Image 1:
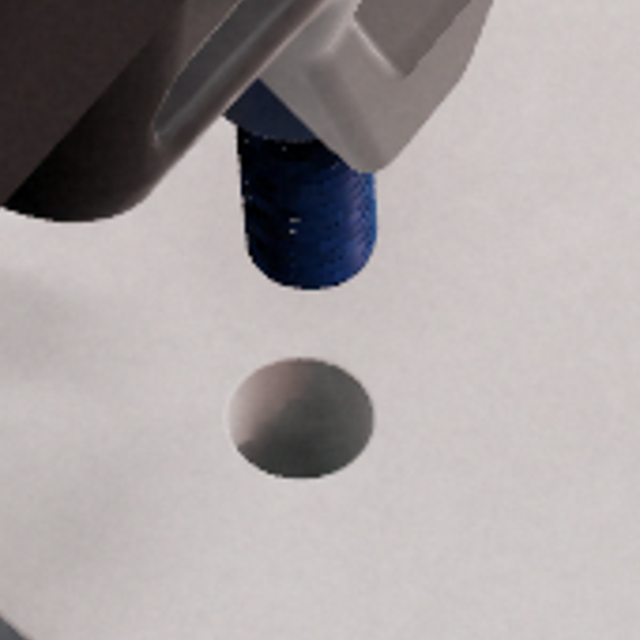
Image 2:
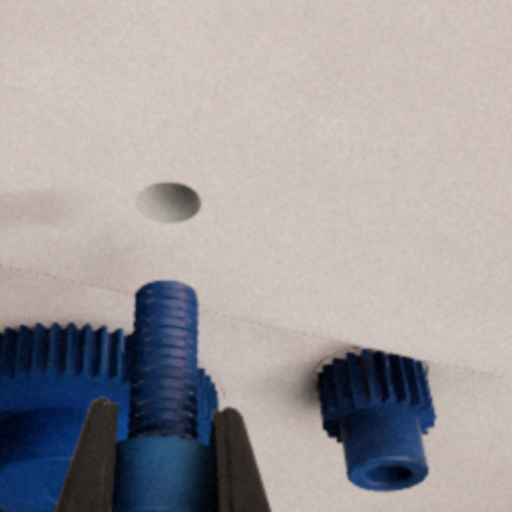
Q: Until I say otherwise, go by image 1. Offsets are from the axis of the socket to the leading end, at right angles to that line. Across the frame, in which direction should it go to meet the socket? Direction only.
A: left

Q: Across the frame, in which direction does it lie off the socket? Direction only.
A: right

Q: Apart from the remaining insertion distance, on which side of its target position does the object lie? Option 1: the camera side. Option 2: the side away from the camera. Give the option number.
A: 2

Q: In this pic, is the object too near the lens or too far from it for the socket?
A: Too far

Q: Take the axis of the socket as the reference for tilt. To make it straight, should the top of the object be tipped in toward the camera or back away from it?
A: It should be tipped 3 degrees back away from the camera.

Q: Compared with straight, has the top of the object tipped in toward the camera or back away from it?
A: It has tipped 3 degrees in toward the camera.

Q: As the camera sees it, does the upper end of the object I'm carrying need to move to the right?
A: Yes

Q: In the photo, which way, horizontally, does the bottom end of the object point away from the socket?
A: Right
